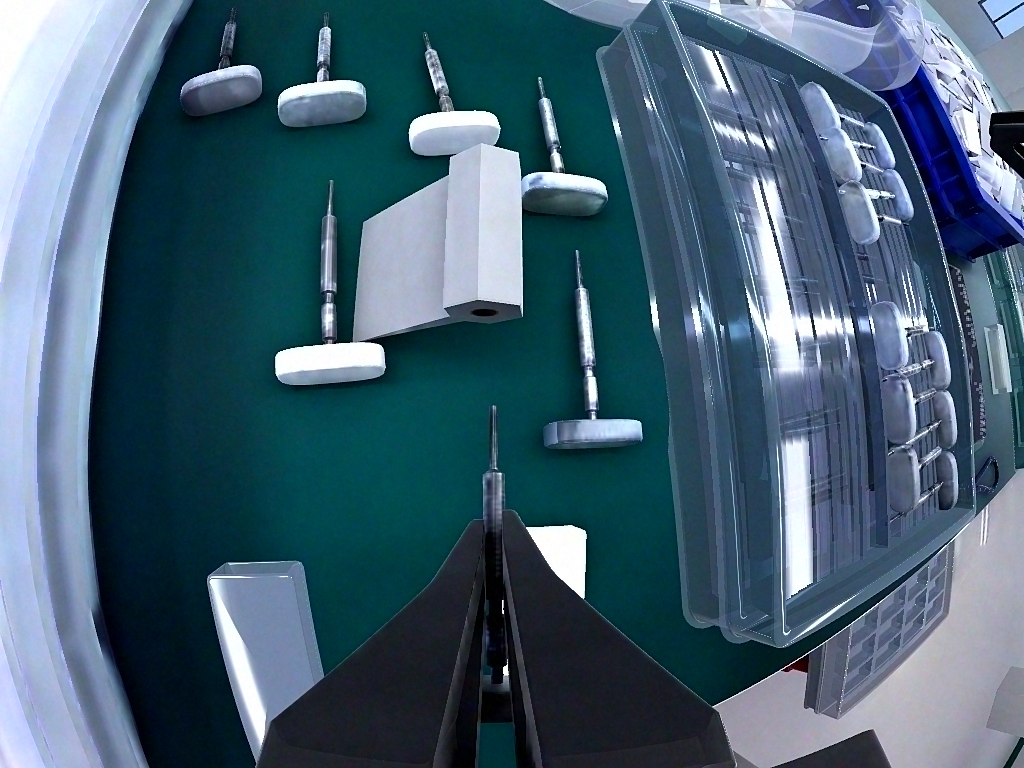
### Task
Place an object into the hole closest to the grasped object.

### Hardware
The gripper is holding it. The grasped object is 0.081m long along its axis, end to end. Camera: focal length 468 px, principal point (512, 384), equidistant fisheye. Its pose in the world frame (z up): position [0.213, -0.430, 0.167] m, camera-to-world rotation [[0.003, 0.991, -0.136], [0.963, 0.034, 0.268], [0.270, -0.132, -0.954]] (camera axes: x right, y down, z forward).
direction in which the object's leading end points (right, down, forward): [-0.02, -0.92, 0.39]
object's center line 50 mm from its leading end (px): (495, 595)

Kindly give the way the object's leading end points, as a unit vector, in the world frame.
[-0.97, 0.05, -0.25]

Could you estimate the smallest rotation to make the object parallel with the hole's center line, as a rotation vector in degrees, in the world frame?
[0, 15, 3]

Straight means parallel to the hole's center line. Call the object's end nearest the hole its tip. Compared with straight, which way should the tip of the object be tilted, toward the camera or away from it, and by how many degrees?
Toward the camera, 15.1°
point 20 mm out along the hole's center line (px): (483, 385)
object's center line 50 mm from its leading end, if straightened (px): (494, 586)
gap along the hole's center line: 25.2 mm

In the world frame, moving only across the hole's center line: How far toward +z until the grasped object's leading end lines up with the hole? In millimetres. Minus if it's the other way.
2.2
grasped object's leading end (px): (493, 405)
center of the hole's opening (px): (484, 312)

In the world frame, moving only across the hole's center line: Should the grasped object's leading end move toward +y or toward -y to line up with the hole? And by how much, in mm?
-y, 3.1 mm

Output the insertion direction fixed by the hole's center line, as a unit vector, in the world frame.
[-1.00, 0.00, 0.00]

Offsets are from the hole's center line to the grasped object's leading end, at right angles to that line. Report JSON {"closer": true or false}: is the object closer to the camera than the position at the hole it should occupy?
{"closer": false}

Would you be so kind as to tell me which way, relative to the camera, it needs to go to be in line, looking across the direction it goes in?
Toward the camera
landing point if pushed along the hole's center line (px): (493, 315)
